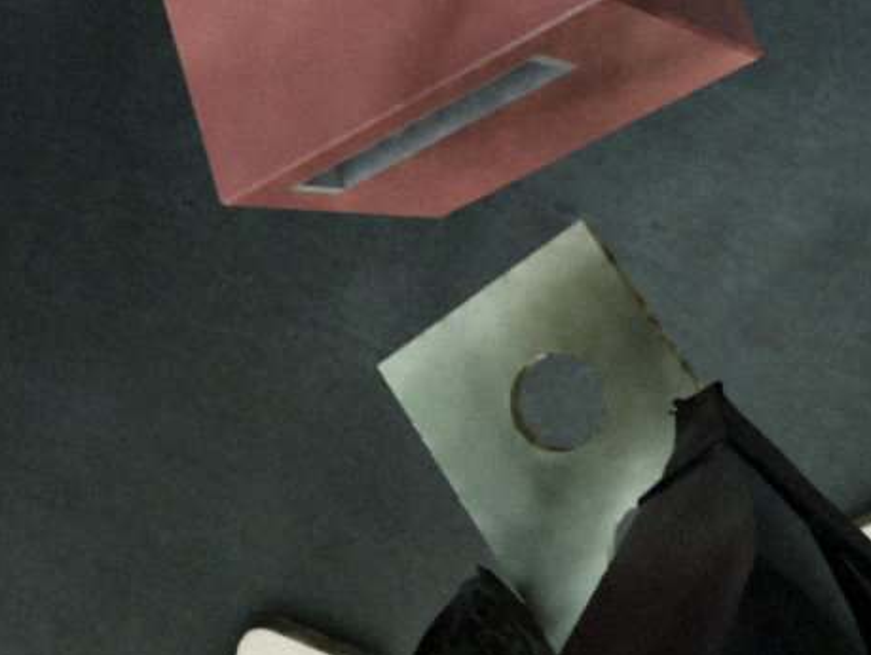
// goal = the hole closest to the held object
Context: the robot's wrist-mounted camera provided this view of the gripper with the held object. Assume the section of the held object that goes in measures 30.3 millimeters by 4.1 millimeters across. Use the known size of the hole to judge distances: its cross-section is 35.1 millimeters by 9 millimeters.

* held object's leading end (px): (482, 292)
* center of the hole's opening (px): (430, 128)
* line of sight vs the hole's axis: 72 deg
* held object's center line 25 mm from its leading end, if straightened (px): (550, 498)
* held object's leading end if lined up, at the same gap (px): (483, 288)
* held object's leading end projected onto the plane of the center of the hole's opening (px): (430, 135)
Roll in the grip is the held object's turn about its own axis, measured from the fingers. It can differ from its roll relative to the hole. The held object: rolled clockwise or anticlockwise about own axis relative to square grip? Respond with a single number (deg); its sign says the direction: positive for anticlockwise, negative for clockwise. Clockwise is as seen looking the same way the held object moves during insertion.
-15
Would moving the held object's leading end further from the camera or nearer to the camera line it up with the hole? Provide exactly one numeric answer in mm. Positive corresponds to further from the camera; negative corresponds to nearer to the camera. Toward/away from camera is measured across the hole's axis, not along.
-2
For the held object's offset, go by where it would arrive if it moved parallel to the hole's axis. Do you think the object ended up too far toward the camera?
No
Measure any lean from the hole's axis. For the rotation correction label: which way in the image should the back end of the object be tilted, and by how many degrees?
Left, 14°
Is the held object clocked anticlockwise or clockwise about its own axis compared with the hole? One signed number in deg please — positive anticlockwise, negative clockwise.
-14
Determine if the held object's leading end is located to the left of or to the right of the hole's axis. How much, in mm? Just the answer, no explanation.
0 mm
